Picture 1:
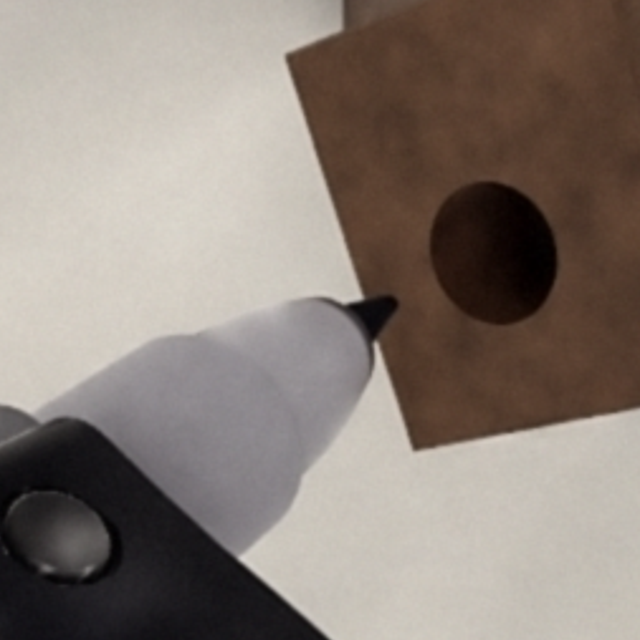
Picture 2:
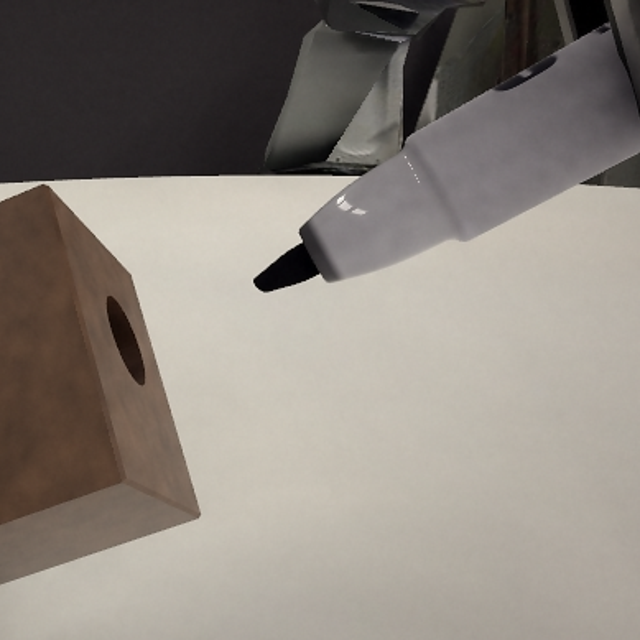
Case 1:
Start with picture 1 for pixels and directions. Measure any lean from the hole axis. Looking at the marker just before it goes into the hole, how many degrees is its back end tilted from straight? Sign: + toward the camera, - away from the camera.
+3°
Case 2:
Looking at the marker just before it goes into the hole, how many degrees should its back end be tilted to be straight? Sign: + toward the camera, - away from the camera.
-3°
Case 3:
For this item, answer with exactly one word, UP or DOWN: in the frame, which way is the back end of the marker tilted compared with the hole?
DOWN
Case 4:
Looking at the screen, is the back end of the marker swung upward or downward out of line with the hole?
downward
